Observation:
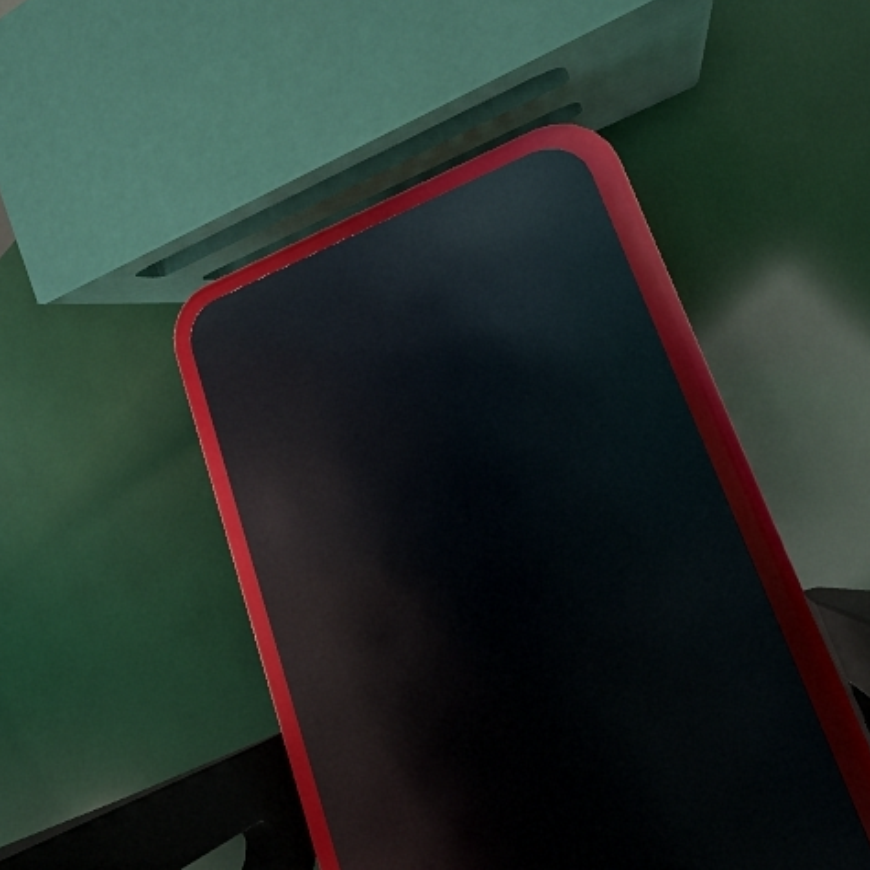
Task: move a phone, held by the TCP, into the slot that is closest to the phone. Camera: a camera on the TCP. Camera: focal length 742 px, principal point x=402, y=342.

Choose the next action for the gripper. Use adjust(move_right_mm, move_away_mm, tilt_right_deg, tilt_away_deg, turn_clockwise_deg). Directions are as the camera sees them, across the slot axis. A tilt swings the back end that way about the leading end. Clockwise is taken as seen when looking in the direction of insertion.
adjust(-3.1, 0.1, 1, 7, -2)
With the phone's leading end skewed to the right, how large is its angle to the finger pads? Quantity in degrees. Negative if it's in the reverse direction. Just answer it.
0
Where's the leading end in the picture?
x=363, y=215
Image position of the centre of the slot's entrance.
x=333, y=185
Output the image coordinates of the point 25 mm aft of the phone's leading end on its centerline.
x=409, y=350
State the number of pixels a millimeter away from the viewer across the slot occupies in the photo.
1.7
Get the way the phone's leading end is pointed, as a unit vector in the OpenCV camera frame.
[-0.32, -0.93, 0.19]
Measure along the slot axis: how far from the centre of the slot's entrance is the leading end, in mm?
6.7 mm
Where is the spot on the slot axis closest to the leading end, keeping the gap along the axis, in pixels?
x=346, y=221
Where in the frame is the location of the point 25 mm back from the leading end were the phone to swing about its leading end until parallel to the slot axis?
x=413, y=351
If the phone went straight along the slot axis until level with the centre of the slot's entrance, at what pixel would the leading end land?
x=349, y=179
